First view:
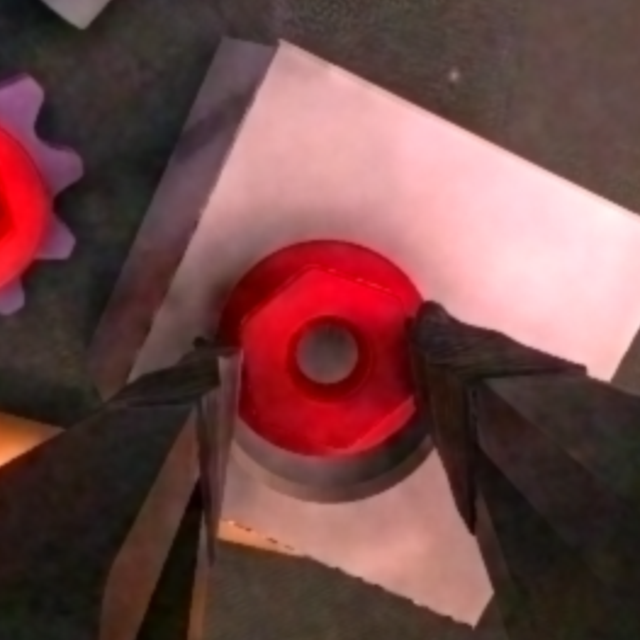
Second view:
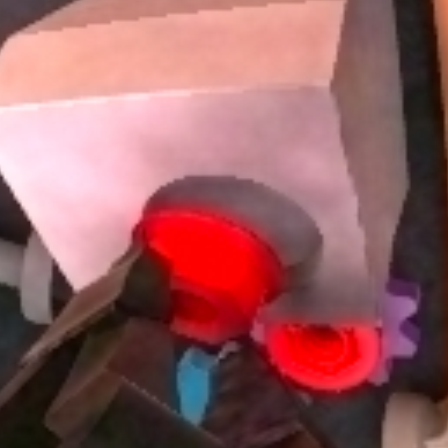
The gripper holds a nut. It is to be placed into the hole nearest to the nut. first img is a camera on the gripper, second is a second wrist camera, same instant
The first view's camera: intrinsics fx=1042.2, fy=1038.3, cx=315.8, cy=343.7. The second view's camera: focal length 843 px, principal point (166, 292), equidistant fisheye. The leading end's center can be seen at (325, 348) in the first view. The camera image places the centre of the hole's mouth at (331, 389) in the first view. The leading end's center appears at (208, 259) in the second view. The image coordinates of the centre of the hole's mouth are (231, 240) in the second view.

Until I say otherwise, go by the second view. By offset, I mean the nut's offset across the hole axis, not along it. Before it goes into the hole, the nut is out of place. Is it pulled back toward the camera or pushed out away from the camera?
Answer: Pushed out
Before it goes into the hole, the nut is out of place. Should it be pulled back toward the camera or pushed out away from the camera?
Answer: Pulled back
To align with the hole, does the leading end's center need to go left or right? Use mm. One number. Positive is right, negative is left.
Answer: 3.6
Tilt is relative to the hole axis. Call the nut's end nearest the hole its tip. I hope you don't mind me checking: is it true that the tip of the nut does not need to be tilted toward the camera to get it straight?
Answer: Yes
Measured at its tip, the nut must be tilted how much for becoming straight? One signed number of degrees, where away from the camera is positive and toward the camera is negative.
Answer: +5°
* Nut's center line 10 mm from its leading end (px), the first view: (327, 356)
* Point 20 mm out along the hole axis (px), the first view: (337, 425)
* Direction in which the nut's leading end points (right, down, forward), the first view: [-0.03, -0.11, 0.99]
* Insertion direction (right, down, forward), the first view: [-0.03, -0.21, 0.98]
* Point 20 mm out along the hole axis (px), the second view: (210, 318)
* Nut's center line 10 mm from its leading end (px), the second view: (193, 297)
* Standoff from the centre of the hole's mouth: 1.7 mm
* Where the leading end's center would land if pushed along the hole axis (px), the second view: (209, 253)
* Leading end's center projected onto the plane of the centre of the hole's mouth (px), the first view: (324, 346)
